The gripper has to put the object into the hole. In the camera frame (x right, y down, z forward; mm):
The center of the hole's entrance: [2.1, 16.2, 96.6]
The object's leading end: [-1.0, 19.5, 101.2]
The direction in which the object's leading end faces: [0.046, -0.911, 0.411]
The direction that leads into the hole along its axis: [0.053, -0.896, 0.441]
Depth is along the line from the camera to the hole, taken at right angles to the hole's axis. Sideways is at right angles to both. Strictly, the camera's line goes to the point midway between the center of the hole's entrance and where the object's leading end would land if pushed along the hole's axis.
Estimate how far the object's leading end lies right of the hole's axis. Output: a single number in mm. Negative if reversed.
-3.0
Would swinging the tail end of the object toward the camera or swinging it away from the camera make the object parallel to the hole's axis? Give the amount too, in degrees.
Toward, 2°
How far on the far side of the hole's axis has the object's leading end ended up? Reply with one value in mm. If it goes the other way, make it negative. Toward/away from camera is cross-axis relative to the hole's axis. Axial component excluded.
5.6
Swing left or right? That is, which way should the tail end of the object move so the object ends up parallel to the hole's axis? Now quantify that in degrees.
0°
